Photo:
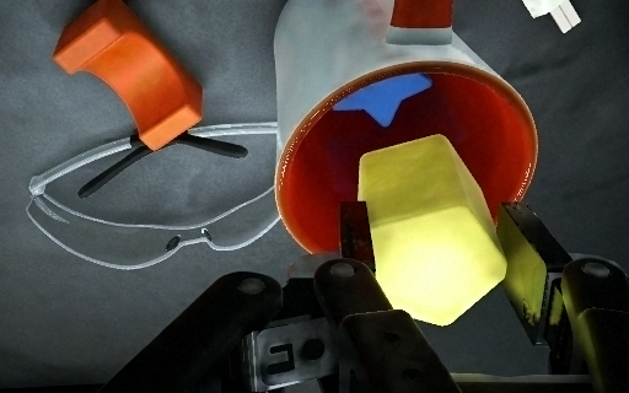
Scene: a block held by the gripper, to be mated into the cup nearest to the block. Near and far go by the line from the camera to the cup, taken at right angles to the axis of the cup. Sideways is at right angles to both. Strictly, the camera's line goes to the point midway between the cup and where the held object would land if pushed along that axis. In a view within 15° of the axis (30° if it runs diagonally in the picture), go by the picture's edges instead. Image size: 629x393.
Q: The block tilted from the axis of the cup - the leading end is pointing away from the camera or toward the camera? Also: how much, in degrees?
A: away, 10°

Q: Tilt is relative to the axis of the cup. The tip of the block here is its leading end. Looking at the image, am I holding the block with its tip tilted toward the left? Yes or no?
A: No

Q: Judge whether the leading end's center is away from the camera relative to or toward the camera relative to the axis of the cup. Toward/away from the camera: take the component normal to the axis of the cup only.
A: toward

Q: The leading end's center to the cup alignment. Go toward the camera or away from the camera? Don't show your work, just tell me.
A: away
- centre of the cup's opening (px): [408, 183]
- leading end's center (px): [414, 190]
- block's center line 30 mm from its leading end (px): [425, 247]
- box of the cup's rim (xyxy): [287, 74, 527, 269]
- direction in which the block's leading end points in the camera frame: [0.03, -0.53, 0.85]
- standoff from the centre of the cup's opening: 12 mm
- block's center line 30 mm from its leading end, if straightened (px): [441, 257]
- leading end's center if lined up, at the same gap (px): [417, 206]
